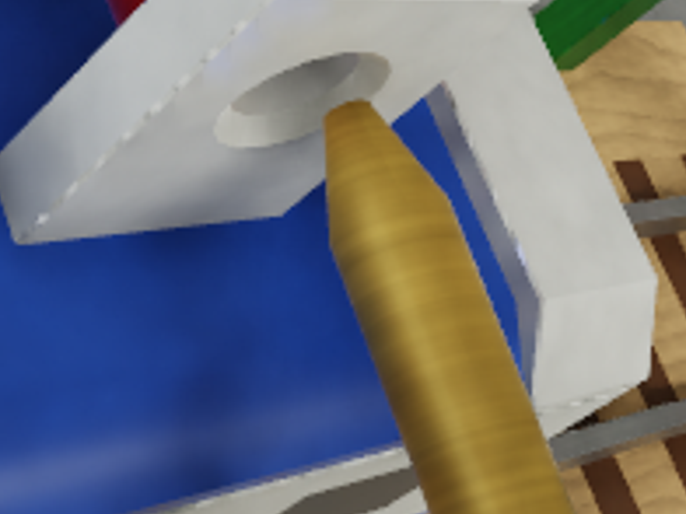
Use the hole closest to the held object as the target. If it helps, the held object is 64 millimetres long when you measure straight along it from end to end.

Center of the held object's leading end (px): (346, 111)
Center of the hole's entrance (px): (303, 97)
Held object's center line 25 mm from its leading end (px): (490, 481)
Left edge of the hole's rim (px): (225, 128)
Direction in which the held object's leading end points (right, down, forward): [-0.38, -0.86, 0.34]
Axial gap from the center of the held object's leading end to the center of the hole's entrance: 0 mm
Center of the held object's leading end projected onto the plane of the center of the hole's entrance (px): (344, 105)
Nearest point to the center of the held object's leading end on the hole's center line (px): (305, 103)

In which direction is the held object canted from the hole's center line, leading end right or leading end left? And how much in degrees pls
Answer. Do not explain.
Right, 1 degree

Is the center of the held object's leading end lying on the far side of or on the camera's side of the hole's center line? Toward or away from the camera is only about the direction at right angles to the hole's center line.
Far side
